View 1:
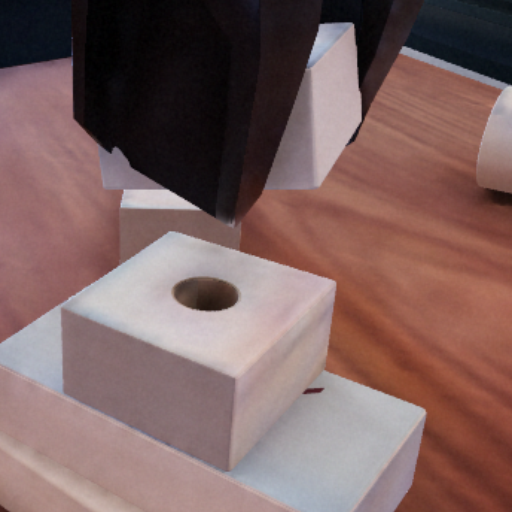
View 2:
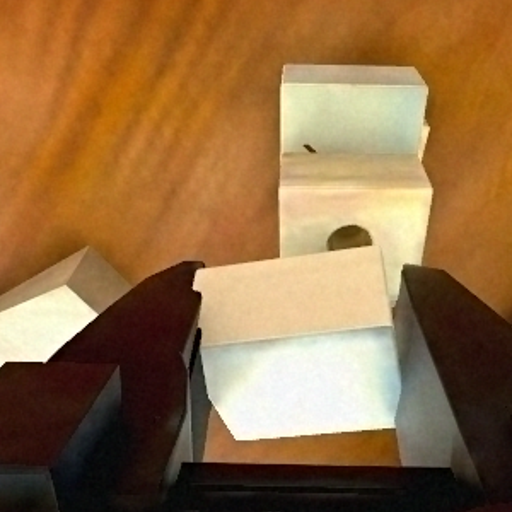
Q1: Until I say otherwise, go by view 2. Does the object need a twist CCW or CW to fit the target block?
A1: It needs a 12° twist CW.
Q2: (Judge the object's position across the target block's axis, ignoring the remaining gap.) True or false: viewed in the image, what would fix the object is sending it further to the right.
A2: True
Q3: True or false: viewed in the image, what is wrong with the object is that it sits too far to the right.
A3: False
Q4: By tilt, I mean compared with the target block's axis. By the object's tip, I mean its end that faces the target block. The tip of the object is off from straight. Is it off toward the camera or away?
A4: toward
